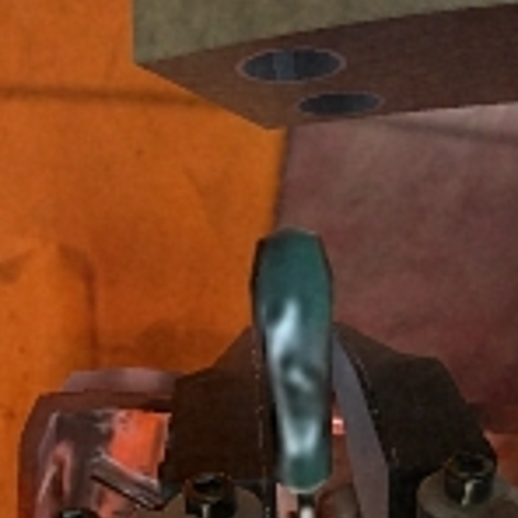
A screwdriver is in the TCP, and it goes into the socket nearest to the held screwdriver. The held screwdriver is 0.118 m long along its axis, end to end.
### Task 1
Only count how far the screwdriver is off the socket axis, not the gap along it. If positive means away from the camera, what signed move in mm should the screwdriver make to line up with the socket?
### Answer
-3.7 mm
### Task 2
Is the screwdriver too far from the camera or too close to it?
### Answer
Too far from the camera, by 3.7 mm.
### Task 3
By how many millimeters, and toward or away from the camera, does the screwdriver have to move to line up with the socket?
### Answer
3.7 mm toward the camera.
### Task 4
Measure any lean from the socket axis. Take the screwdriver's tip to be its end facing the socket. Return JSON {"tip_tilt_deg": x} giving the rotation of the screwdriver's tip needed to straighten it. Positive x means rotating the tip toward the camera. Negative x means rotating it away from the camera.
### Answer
{"tip_tilt_deg": -5}
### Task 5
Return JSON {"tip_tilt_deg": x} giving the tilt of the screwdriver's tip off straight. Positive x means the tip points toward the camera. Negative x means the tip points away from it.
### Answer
{"tip_tilt_deg": 5}
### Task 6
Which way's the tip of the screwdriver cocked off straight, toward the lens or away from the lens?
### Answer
Toward
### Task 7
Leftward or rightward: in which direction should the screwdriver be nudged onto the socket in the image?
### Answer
Rightward
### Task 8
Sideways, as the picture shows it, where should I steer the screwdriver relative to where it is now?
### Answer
Further right
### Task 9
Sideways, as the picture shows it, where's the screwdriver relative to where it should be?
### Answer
Too far left
